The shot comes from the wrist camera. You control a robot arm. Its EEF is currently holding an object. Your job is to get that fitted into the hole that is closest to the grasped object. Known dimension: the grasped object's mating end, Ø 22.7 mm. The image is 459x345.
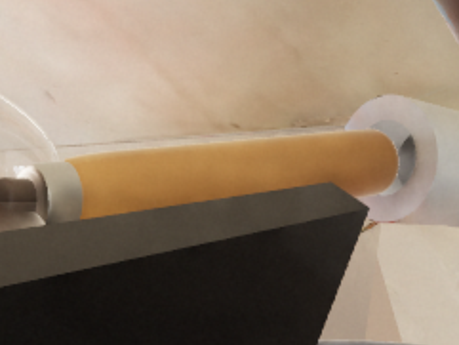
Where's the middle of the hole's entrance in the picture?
(385, 156)

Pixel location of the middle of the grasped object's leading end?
(376, 161)

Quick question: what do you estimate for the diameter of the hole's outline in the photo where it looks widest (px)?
76

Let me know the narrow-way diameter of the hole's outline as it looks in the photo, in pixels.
59

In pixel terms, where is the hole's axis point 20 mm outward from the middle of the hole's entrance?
(351, 151)

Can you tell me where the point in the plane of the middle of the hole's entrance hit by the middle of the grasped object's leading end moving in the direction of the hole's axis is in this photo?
(385, 162)

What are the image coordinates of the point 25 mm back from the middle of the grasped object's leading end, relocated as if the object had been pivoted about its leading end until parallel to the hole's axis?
(332, 155)

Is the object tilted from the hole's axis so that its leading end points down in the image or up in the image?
Up
